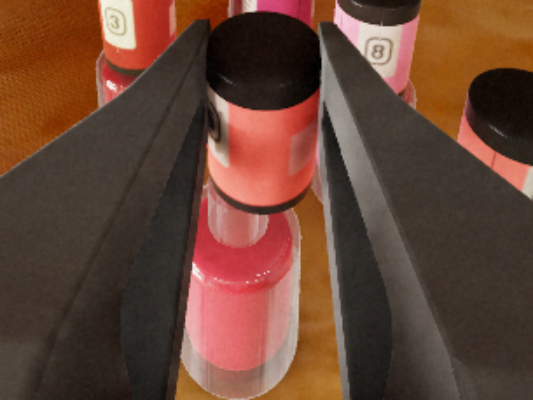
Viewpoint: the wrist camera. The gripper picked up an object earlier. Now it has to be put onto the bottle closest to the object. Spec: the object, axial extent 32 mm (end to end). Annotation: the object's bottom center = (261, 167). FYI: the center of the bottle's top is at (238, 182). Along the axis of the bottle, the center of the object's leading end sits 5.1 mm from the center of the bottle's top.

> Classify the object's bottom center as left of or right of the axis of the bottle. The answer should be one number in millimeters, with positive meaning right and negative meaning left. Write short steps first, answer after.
Bottom at (261, 167), bottle at (238, 182)
Gap along the axis ≈ 5.1 mm
Pushed straight on, it lands at (260, 184)
Its miss has a component of 22.4 px right
Scale that way ≈ 4.77 px/mm
Offset = 22.4 / 4.77 = 4.7 mm
=> 4.7
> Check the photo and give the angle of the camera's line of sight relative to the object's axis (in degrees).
40°
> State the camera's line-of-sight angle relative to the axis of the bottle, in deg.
40°
